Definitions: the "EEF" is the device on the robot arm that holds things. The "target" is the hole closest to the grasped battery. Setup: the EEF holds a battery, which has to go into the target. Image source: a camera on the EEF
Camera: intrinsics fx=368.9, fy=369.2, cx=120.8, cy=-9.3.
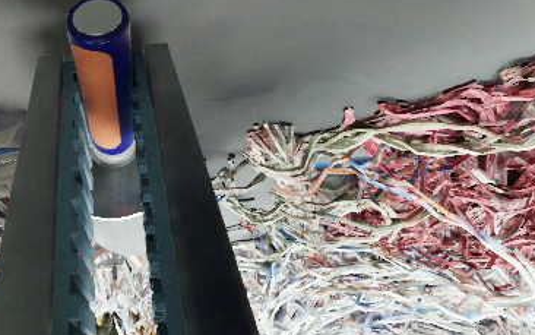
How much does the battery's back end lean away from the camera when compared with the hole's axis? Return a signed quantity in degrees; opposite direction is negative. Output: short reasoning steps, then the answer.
Leading end at (114, 144)
30 mm back along its center line: (104, 70)
If it were straight, that would be at (91, 78)
The difference has a component of 3.3 px away from the camera
At about 4.59 px/mm, that's 3.3 / 4.59 = 0.7 mm
Its back end leans asin(0.7 / 30) = 1° that way, so its leading end points toward the camera
Answer: +1
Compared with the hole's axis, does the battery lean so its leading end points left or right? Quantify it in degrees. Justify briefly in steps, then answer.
Leading end at (114, 144)
30 mm back along its center line: (104, 70)
If it were straight, that would be at (91, 78)
The difference has a component of 14.9 px right
At about 5.47 px/mm, that's 14.9 / 5.47 = 2.7 mm
Its back end leans asin(2.7 / 30) = 5° that way, so its leading end points left
Answer: left, 5 deg
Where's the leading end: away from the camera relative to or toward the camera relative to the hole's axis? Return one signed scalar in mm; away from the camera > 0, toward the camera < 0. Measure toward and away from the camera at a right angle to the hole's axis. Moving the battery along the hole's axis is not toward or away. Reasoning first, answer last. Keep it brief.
Leading end at (114, 144), hole at (114, 139)
Gap along the axis ≈ 0.5 mm
Pushed straight in, it lands at (114, 145)
Its miss has a component of 6.2 px toward the camera
Scale that way ≈ 4.03 px/mm
Offset = 6.2 / 4.03 = 1.5 mm
Answer: -1.5
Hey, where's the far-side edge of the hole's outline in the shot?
(105, 114)
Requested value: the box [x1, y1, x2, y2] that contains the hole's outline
[87, 112, 142, 168]
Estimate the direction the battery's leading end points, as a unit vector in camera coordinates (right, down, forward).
[0.05, 0.74, 0.67]
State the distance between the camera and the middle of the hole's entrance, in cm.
9.7 cm
